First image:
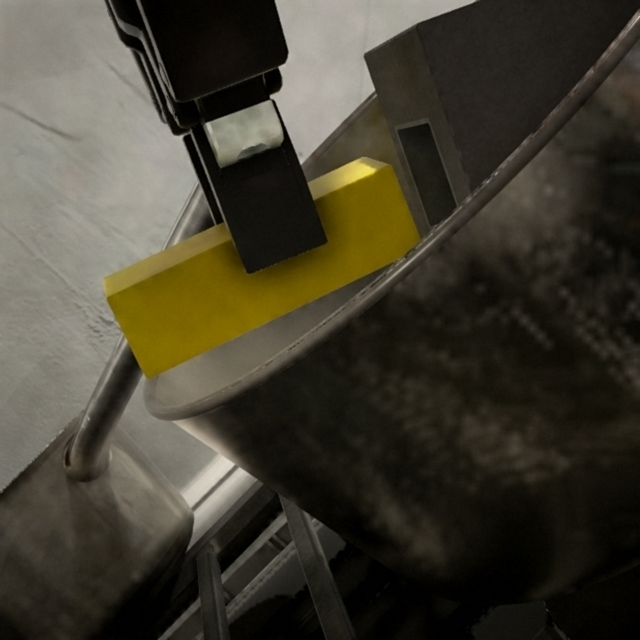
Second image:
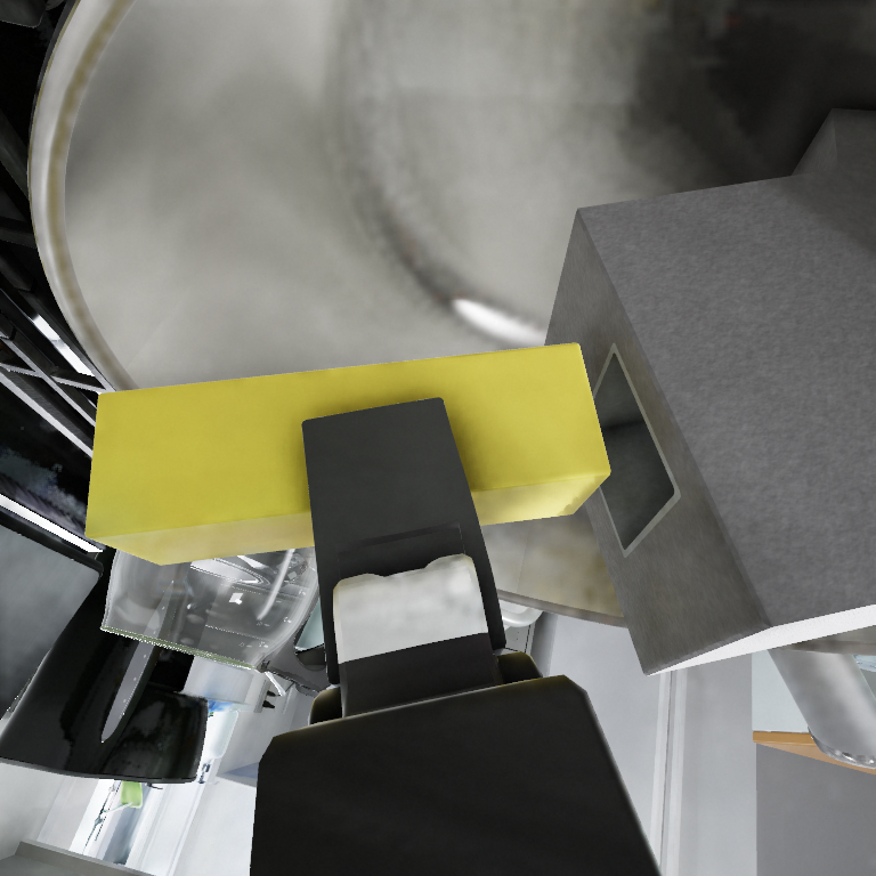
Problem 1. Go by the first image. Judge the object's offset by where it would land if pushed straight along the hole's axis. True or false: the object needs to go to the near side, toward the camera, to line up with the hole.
True

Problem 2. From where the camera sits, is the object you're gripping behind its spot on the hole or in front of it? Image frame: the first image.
Behind

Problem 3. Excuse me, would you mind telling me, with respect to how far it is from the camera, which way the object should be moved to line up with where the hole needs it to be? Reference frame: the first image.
Nearer the camera

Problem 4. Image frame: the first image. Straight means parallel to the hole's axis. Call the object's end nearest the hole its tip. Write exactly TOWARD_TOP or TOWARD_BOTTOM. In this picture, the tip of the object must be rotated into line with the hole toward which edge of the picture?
TOWARD_BOTTOM

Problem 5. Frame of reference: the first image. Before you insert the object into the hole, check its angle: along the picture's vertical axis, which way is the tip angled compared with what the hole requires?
Up

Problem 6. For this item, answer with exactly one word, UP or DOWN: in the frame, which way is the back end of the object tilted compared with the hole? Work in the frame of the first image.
DOWN

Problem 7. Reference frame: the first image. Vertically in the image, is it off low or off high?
Low

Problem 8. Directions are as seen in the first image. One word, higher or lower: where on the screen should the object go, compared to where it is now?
higher

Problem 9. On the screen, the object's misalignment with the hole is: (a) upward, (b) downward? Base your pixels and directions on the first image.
(b) downward
